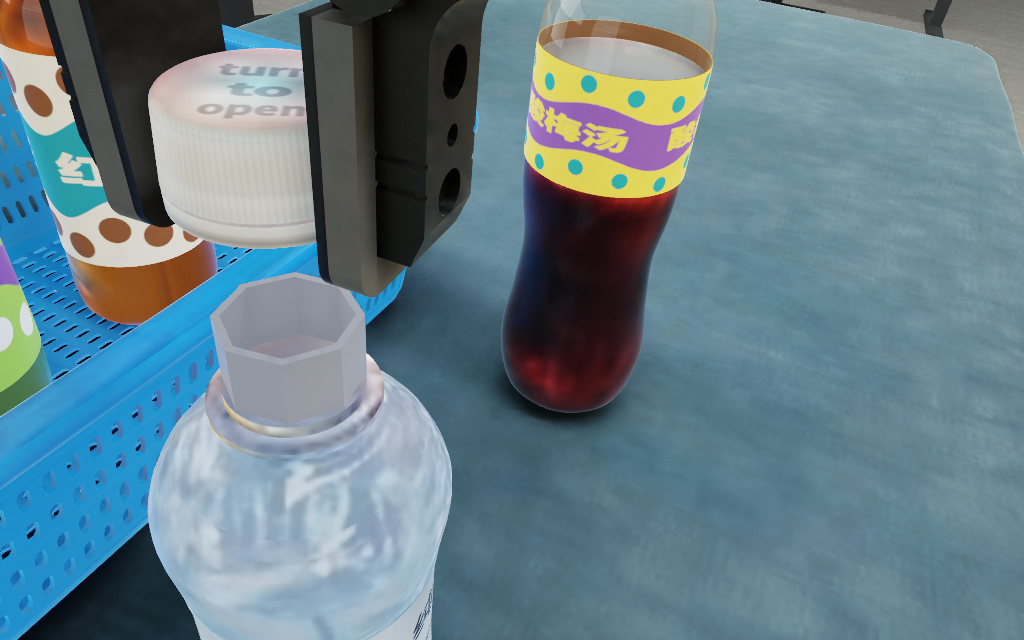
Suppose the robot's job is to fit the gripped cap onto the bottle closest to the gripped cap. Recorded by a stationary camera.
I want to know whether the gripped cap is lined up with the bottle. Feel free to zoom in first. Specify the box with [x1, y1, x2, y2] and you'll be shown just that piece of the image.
[40, 20, 510, 490]
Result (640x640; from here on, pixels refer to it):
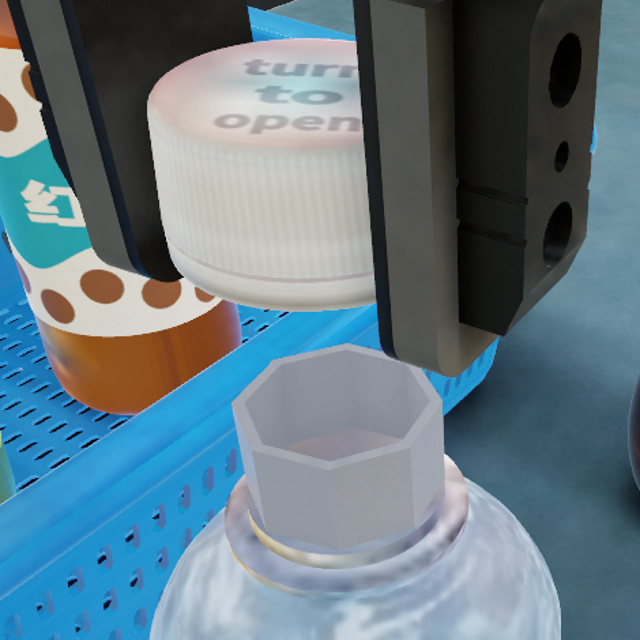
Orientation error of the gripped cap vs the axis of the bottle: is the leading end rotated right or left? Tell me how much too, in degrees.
right, 1°
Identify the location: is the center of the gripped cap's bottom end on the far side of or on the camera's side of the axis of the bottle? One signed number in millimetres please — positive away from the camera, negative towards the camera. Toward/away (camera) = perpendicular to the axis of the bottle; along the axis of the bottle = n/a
-2.7
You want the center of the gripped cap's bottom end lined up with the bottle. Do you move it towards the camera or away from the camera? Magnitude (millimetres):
away, 2.7 mm
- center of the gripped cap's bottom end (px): (323, 235)
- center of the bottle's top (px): (338, 401)
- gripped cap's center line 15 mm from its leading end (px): (305, 102)
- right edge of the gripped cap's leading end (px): (465, 225)
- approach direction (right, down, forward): [-0.10, 0.78, 0.62]
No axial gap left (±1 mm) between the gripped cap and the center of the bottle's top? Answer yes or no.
no
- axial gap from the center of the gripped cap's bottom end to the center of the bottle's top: 25.2 mm
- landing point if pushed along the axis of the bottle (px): (343, 414)
